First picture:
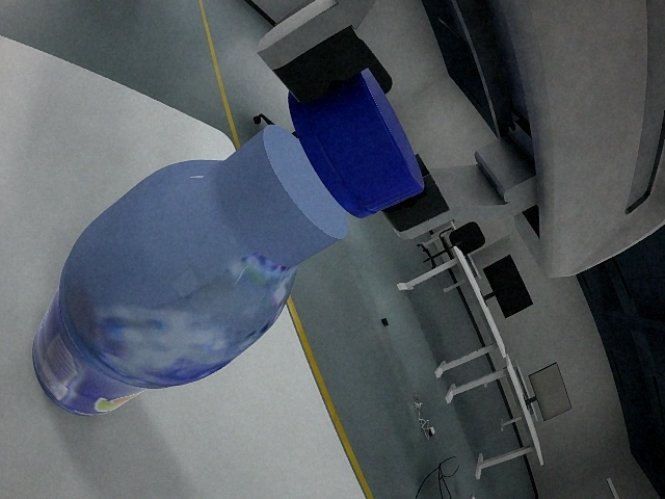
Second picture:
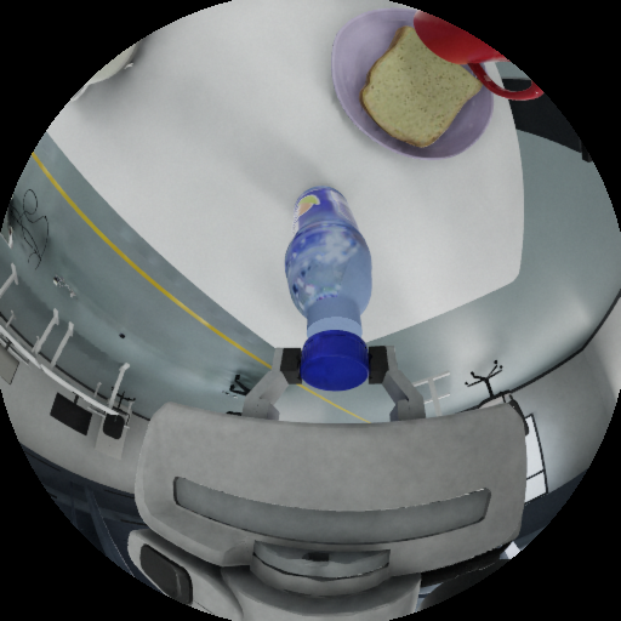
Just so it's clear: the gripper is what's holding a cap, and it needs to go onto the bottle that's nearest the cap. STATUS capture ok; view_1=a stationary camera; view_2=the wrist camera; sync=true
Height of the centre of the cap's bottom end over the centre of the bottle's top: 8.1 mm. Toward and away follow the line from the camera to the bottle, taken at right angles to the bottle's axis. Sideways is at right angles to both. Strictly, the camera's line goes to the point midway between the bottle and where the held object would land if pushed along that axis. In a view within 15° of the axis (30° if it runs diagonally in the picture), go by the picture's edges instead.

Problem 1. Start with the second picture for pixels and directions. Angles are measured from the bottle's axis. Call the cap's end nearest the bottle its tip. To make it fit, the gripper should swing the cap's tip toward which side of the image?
Left
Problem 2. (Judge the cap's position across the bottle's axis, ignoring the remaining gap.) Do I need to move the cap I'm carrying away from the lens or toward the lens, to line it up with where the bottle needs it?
I need to move it toward the lens.
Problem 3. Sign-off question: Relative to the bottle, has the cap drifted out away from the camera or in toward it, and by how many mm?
Out away from the camera, 7 mm
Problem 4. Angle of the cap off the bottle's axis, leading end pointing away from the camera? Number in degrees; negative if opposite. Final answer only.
+7
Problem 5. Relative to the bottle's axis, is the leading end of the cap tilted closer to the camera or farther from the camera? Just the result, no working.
farther
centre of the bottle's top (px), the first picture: (309, 178)
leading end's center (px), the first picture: (332, 149)
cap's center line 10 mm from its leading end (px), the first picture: (365, 132)
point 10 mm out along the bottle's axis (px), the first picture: (341, 157)
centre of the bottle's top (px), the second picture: (334, 334)
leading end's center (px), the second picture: (335, 351)
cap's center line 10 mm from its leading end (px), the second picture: (334, 365)
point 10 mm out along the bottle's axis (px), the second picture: (335, 348)
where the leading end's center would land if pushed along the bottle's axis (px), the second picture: (334, 341)
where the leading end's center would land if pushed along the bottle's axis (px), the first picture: (308, 165)
